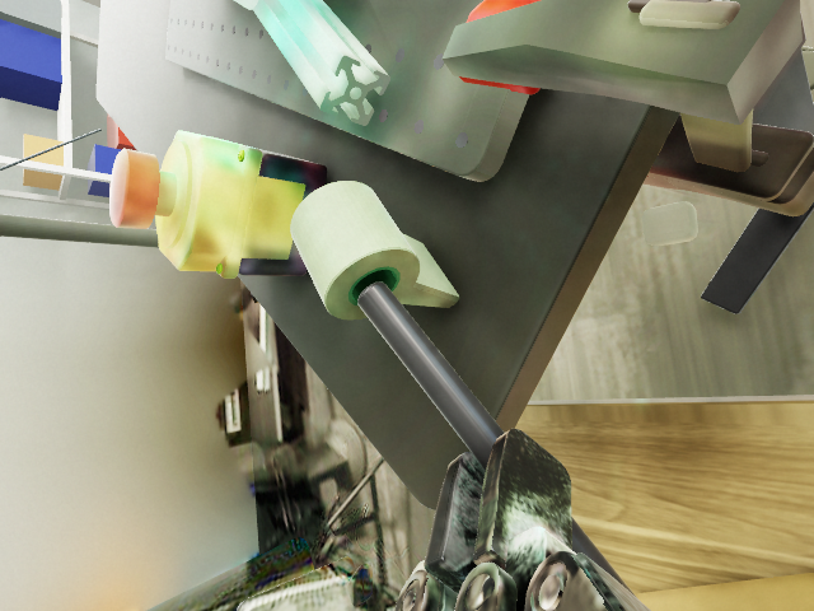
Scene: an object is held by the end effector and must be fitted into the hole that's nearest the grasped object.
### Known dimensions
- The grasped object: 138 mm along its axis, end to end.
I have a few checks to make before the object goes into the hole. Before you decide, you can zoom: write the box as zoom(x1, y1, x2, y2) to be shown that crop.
zoom(300, 230, 450, 380)
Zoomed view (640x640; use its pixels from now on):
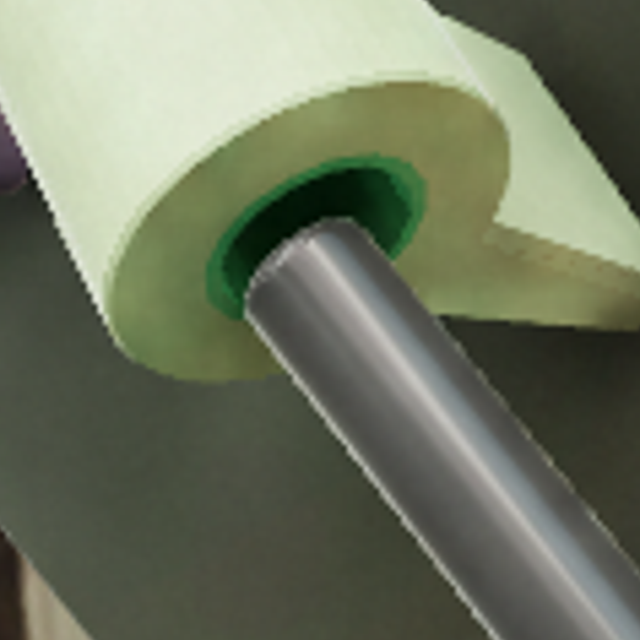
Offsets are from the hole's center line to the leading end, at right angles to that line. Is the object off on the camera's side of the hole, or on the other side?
the camera's side
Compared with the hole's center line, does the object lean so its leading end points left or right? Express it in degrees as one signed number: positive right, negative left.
-8
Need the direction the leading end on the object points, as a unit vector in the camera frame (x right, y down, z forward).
[-0.61, -0.75, 0.25]
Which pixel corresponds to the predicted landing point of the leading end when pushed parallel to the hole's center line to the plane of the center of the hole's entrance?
(279, 231)
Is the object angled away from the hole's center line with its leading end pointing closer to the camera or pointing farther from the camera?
Closer
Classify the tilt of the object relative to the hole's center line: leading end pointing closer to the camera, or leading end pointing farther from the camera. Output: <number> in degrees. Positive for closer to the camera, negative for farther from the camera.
13
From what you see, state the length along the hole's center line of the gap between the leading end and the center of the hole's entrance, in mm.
2.6 mm
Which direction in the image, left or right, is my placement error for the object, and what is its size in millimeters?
Left, 2.2 mm
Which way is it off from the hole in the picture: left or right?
Left
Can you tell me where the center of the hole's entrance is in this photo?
(317, 242)
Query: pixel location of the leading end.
(293, 256)
